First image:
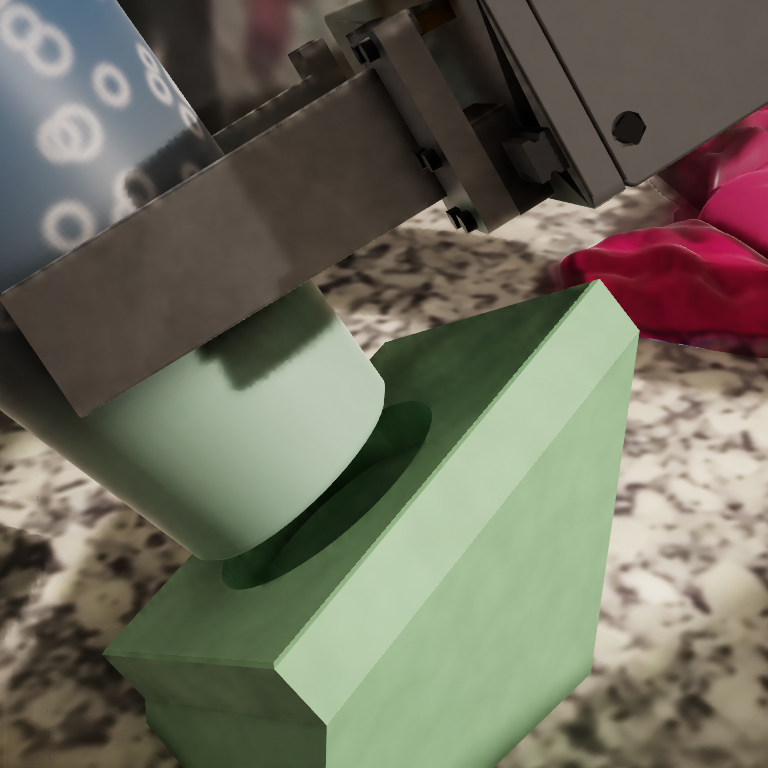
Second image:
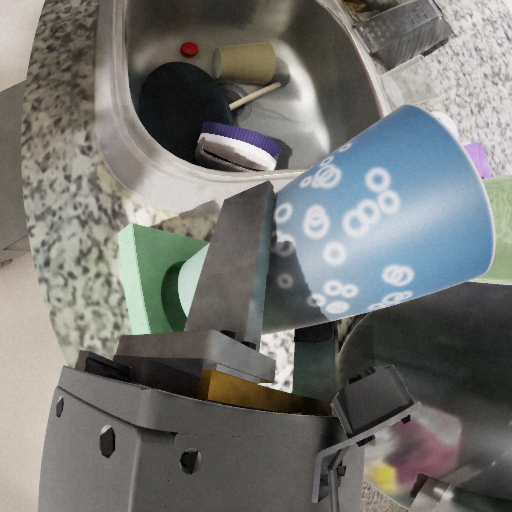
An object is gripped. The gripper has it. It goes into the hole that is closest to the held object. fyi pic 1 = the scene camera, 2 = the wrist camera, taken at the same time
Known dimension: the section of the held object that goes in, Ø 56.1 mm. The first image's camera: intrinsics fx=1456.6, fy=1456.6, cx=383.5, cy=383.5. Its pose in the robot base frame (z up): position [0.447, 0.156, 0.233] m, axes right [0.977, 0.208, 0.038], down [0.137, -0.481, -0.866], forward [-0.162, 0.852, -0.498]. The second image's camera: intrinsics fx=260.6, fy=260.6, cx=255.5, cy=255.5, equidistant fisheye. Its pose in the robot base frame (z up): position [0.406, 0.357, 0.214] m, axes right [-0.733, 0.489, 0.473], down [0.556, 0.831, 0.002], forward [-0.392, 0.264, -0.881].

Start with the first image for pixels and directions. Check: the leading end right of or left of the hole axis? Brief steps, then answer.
Leading end at x=294, y=471, hole at x=325, y=491
Gap along the axis ≈ 7.1 mm
Pushed straight in, it lands at x=315, y=495
Its miss has a component of 9.6 px left
Scale that way ≈ 4.73 px/mm
Offset = 9.6 / 4.73 = 2.0 mm
Answer: Left
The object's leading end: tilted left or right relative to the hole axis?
Right
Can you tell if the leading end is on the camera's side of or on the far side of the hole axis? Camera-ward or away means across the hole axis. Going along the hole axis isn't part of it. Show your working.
The first image: leading end at x=294, y=471, hole at x=325, y=491
The second image: leading end at x=208, y=299, hole at x=196, y=304
Let g be the gap along the axis, d the offset away from the first image's camera, and s the offset to the right in the first image
s ≈ -2.0 mm
In the first image it looks 7.6 mm out along the axis: 0.96 g + 0.29 d = 7.6
In the second image it looks -0.1 mm across the axis (down is positive): 0.57 d + 0.82 s = -0.1
Solving: g = 7.1 mm, d = 2.7 mm
Answer: Far side
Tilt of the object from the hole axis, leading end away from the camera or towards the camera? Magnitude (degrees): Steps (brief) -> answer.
If it were straight, the object would be seen about 74° from end-on
It's seen about 74° from end-on
Its rear end leans 74 - 74 = 0°
Answer: 0°
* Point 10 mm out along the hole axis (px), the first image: x=295, y=457
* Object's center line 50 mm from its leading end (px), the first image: x=128, y=300
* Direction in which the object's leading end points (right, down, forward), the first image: [0.65, 0.71, 0.28]
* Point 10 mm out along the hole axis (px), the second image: x=208, y=299
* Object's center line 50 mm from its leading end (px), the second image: x=279, y=267
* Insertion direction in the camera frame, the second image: [-0.84, 0.37, 0.40]
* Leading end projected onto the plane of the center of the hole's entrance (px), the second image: x=200, y=302
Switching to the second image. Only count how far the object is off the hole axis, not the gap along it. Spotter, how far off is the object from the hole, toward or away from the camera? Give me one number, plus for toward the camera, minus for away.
-3.5 mm
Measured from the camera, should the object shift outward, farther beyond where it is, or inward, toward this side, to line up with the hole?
Inward
